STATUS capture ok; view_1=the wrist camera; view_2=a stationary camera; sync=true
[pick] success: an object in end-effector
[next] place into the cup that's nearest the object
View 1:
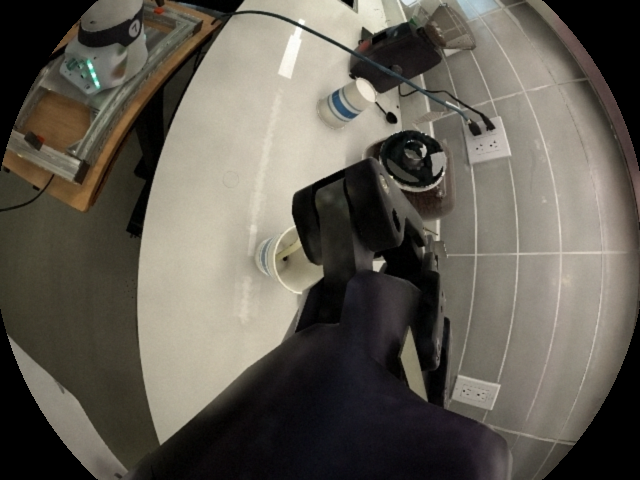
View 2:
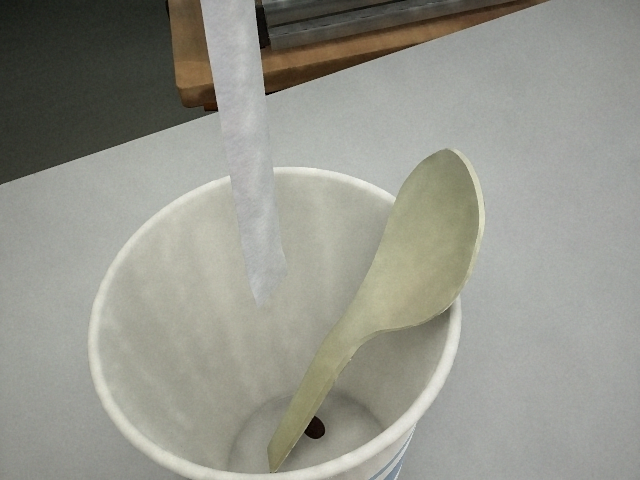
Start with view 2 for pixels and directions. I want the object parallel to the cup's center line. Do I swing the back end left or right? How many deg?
left, 3 degrees

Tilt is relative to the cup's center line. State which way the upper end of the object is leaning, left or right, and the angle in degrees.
Right, 3 degrees

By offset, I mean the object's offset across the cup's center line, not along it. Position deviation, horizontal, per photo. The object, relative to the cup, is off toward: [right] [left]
Right

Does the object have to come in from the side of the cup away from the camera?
Yes

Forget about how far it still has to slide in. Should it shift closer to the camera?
Yes

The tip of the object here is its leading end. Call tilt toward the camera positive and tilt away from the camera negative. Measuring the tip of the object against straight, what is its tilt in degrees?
+2°

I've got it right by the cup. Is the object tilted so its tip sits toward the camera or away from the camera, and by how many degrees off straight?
Tip toward the camera, 2°
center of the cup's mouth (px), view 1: (306, 259)
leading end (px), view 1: (305, 258)
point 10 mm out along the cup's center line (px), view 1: (310, 259)
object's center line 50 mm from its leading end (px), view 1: (330, 257)
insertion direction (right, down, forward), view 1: [-0.57, 0.04, 0.82]
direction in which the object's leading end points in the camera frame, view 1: [-0.56, 0.10, 0.82]
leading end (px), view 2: (272, 291)
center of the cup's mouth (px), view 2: (271, 299)
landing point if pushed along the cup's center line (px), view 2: (273, 294)
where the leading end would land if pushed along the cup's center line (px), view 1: (305, 258)
